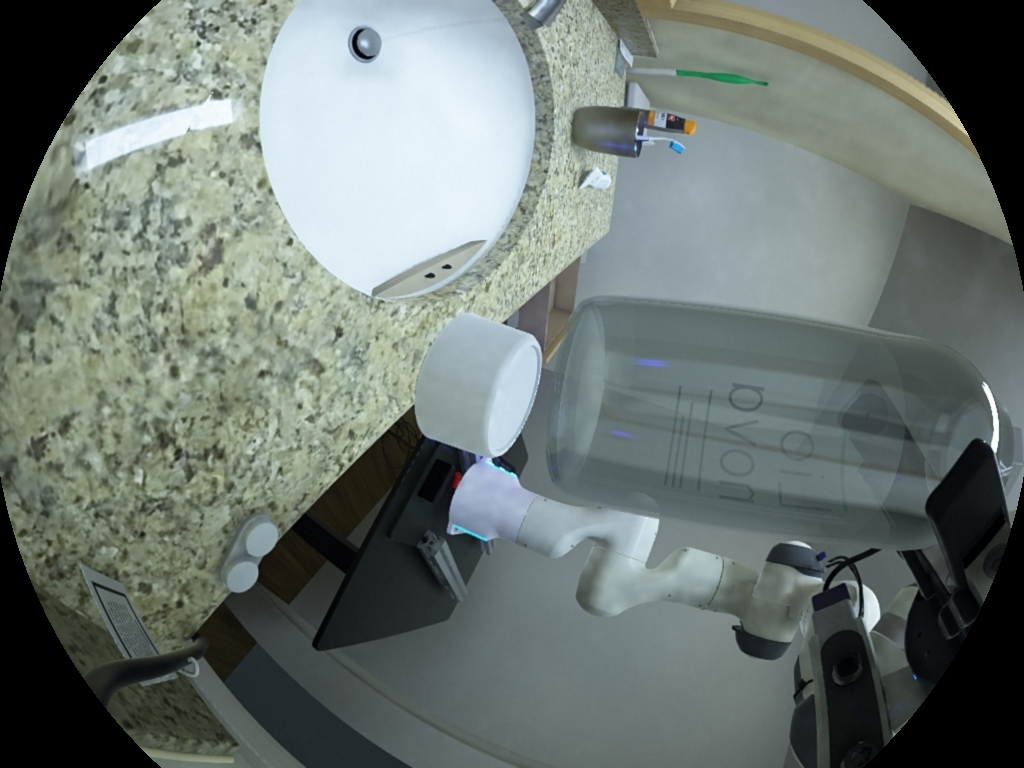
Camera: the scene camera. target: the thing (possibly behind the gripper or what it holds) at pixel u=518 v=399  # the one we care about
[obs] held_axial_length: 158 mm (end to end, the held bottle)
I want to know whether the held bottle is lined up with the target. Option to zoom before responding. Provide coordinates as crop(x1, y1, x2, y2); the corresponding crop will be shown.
crop(440, 140, 980, 680)
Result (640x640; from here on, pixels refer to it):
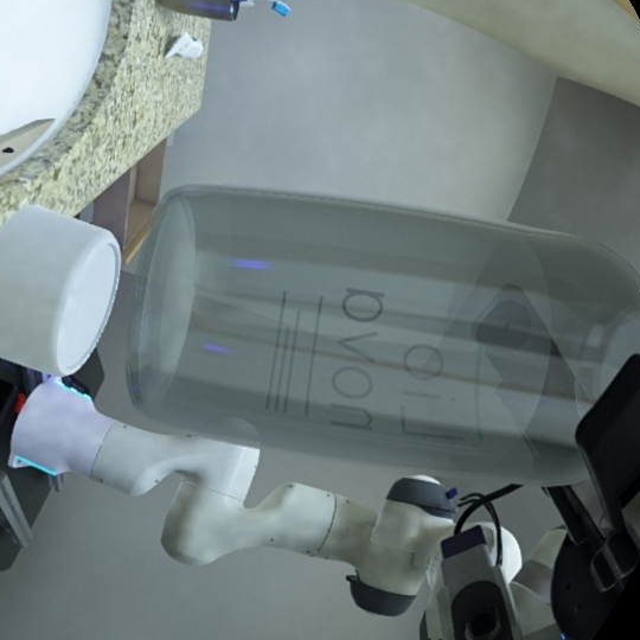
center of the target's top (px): (92, 307)
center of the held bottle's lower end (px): (163, 302)
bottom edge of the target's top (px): (68, 378)
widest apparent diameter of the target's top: 151 px
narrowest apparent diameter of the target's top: 46 px
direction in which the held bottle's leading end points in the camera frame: [-0.90, -0.13, 0.41]
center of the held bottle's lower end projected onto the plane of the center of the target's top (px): (113, 285)
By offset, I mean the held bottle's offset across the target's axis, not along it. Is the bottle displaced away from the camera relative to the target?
Yes
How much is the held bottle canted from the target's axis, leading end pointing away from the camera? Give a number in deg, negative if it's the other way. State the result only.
5
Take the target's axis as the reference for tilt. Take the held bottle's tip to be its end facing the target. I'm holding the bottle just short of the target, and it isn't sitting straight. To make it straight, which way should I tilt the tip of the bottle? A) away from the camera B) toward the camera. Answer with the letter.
B
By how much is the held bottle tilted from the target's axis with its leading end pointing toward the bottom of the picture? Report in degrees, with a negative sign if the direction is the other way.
9
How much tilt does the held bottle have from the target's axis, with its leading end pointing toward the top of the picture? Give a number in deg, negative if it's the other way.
-9
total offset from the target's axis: 11.9 mm
